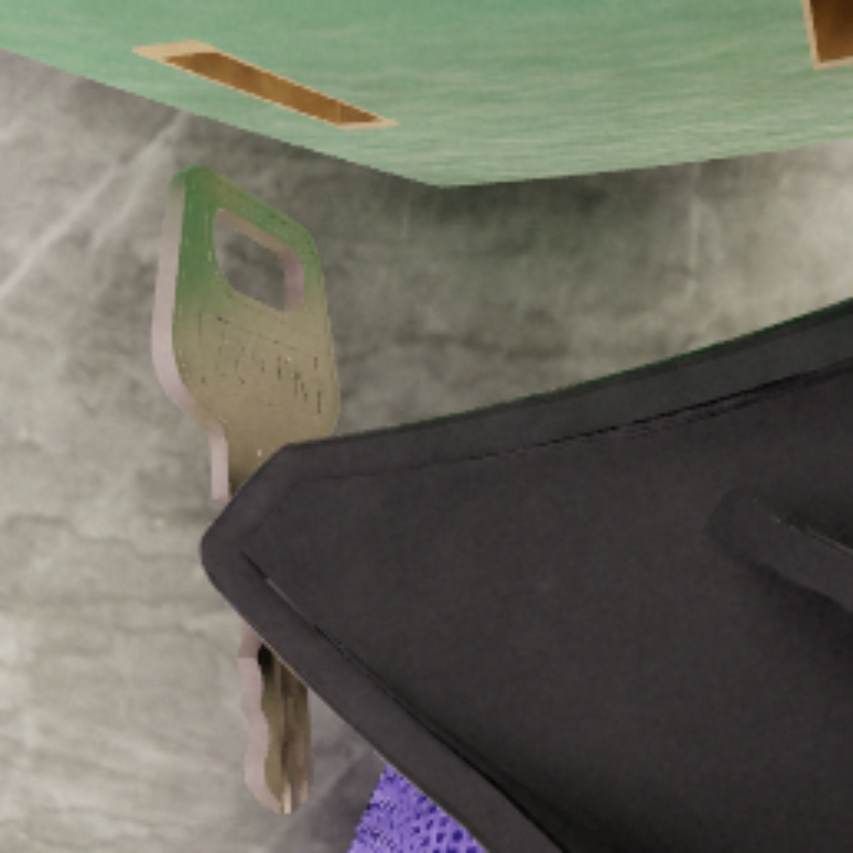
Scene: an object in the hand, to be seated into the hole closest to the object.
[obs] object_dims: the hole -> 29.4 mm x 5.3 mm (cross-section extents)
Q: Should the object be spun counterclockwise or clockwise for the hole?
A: Counterclockwise
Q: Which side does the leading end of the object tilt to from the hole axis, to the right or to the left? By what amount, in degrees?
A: left, 3.3°
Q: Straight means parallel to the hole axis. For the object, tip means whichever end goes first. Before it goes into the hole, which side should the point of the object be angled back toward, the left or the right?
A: It should be angled back toward the right.
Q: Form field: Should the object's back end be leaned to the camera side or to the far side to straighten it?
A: The back end should be leaned 16.8° to the far side.
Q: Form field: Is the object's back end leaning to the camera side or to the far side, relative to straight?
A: The back end leans 16.8° to the camera side.
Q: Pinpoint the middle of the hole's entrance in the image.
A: (285, 93)
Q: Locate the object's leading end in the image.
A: (250, 200)
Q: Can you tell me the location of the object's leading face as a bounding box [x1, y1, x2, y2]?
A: [170, 153, 317, 237]
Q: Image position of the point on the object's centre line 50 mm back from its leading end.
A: (282, 794)
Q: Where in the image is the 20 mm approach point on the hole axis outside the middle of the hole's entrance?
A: (280, 320)
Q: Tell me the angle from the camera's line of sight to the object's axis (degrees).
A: 66.7°
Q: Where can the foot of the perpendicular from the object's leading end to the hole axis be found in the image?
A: (282, 200)
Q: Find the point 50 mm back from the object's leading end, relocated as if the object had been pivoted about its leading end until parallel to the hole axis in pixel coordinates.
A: (244, 744)
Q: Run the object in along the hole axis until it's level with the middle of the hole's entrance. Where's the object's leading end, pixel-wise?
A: (253, 93)
